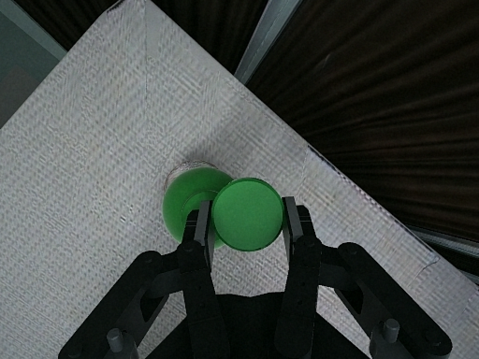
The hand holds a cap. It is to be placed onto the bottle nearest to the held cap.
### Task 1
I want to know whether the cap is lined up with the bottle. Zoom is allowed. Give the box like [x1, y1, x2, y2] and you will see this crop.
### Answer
[160, 140, 340, 320]
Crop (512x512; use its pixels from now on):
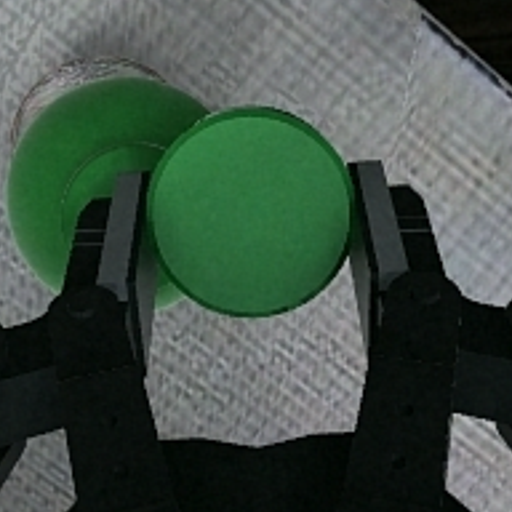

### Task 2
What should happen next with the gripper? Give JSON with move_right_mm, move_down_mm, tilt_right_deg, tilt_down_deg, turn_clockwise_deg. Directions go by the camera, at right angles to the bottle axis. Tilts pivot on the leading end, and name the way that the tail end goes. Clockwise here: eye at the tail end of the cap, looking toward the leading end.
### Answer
{"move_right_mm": -22.0, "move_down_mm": 6.6, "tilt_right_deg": 9, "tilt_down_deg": -1, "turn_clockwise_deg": 0}

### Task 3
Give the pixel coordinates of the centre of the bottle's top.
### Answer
(136, 220)

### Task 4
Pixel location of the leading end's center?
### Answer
(251, 202)

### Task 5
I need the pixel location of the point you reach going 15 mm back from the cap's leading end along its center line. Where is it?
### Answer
(251, 213)

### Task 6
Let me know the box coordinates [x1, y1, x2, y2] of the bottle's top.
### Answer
[62, 147, 209, 293]

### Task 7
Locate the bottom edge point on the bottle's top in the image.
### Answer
(137, 293)

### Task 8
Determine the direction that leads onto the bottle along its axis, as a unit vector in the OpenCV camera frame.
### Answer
[-0.14, -0.04, 0.99]

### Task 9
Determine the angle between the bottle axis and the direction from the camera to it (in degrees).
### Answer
9°

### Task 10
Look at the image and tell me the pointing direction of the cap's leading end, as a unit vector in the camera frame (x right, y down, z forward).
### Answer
[0.02, -0.05, 1.00]

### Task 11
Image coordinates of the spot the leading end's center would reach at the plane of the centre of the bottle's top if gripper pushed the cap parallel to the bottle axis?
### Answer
(233, 189)

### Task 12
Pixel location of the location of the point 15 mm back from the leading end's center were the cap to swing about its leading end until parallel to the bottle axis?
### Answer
(264, 212)
